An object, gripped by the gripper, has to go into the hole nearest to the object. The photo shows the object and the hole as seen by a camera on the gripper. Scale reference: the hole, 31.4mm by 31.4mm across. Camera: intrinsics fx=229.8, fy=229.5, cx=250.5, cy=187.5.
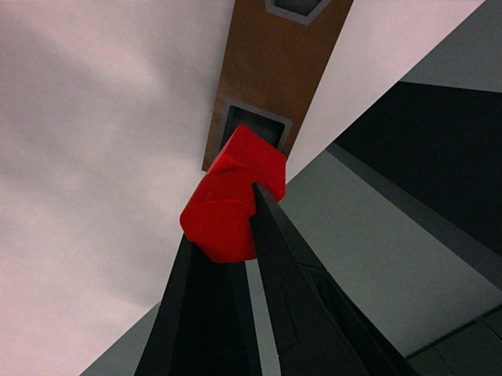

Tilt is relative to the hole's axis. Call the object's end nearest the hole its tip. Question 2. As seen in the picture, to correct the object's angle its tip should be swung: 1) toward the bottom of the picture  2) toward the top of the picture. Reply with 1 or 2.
1

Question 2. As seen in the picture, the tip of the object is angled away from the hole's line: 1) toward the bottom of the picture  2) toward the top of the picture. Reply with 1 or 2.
2

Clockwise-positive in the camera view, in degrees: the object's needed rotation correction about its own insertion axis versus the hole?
-19°

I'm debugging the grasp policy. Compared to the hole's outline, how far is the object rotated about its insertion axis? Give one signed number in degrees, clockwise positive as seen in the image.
19°

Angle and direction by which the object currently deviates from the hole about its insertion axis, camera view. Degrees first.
19° clockwise

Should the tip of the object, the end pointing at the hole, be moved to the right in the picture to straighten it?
Yes

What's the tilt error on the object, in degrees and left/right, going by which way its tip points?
6° left

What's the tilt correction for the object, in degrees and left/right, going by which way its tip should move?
6° right

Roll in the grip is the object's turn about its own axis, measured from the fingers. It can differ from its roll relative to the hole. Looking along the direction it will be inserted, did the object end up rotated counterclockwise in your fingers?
Yes

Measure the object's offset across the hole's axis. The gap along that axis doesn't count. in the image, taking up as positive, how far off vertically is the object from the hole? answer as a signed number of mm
-9.2 mm

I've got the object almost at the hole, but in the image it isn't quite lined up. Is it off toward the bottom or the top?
bottom

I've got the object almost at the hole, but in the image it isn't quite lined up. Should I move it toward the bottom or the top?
top
